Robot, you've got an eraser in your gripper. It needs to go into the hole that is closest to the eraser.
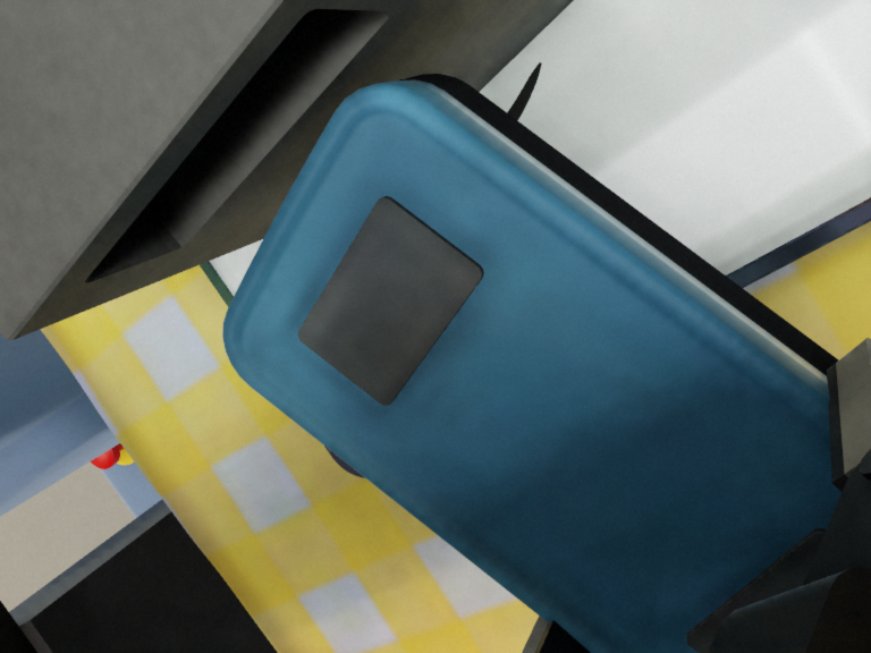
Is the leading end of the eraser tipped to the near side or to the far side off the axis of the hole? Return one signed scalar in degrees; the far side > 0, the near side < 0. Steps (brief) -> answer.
If it were straight, the eraser would be seen about 78° from end-on
It's seen about 74° from end-on
Its rear end leans 78 - 74 = 4° to the near side, so its leading end points to the far side
Answer: 4

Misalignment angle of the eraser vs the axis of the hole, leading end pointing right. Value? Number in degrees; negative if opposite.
-13

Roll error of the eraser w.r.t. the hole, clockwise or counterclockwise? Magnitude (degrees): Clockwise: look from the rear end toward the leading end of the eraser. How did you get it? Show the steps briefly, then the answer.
Across its leading end, its midline runs from [249, 304] to [375, 78]
Matched to the hole, that would run from [250, 303] to [374, 78]
So it's rolled about 1° clockwise
Answer: clockwise, 1°

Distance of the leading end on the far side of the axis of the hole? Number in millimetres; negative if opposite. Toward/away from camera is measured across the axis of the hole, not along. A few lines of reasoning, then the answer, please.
Leading end at [307, 200], hole at [232, 152]
Gap along the axis ≈ 9.5 mm
Pushed straight in, it lands at [269, 153]
Its miss has a component of 23.0 px to the far side
Scale that way ≈ 1.94 px/mm
Offset = 23.0 / 1.94 = 11.9 mm
Answer: 11.9
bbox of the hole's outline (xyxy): [81, 8, 396, 285]
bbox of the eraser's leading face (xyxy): [211, 72, 404, 327]
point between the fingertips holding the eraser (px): [742, 530]
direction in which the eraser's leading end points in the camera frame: [-0.79, -0.61, 0.07]
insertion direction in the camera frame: [-0.62, -0.78, -0.01]
